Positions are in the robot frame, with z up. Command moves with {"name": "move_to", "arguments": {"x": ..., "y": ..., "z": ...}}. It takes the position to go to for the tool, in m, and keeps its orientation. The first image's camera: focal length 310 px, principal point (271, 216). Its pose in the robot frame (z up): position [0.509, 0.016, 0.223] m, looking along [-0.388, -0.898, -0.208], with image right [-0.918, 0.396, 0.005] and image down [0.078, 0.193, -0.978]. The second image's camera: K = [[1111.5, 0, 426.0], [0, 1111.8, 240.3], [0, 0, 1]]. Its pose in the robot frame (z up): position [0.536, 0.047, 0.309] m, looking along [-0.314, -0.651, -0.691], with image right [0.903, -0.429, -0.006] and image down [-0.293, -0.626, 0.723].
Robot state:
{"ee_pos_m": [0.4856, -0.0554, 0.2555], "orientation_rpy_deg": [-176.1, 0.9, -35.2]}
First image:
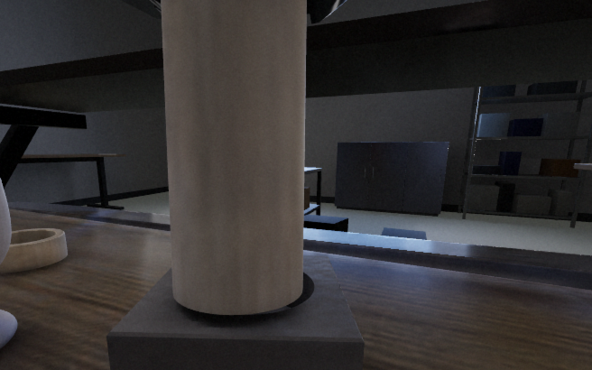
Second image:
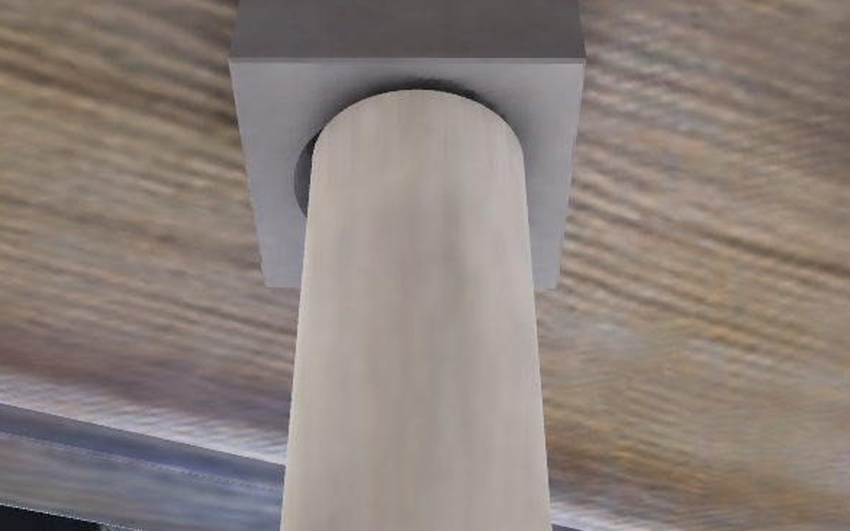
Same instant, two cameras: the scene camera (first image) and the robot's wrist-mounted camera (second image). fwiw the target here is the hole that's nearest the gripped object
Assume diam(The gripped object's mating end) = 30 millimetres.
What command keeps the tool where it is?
{"name": "move_to", "arguments": {"x": 0.4856, "y": -0.0554, "z": 0.2555}}

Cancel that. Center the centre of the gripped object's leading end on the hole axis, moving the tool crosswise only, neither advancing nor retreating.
{"name": "move_to", "arguments": {"x": 0.4807, "y": -0.0593, "z": 0.2555}}
